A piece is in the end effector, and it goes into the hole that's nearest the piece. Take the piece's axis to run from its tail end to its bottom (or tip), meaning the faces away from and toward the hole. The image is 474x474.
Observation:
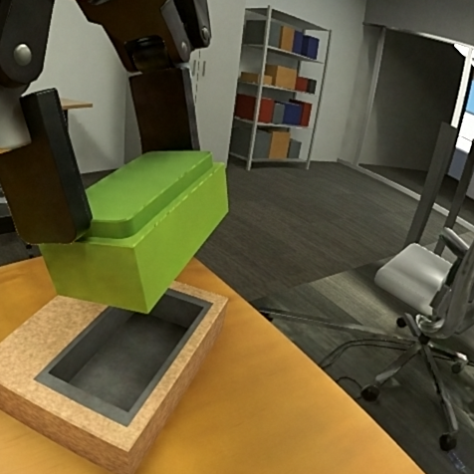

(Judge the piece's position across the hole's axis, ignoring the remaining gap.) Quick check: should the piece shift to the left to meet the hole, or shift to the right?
It should shift to the left.
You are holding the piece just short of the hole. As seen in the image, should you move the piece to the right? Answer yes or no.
No
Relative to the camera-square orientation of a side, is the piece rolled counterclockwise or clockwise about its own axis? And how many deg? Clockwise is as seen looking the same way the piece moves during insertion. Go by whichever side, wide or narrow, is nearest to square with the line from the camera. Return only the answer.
33° clockwise
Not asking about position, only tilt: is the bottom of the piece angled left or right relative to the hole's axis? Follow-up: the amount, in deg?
12° right
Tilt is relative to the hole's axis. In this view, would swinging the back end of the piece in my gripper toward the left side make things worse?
Yes
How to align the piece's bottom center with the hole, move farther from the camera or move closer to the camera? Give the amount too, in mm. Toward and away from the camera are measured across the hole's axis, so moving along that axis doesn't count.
0.3 mm closer
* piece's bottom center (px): [152, 246]
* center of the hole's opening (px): [133, 336]
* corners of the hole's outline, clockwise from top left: [46, 373], [137, 284], [204, 306], [128, 412]
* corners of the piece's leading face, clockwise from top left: [55, 295], [155, 205], [228, 211], [148, 313]
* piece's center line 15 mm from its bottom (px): [144, 204]
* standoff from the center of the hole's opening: 39.0 mm
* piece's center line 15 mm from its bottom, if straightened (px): [154, 203]
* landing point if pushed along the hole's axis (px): [147, 336]
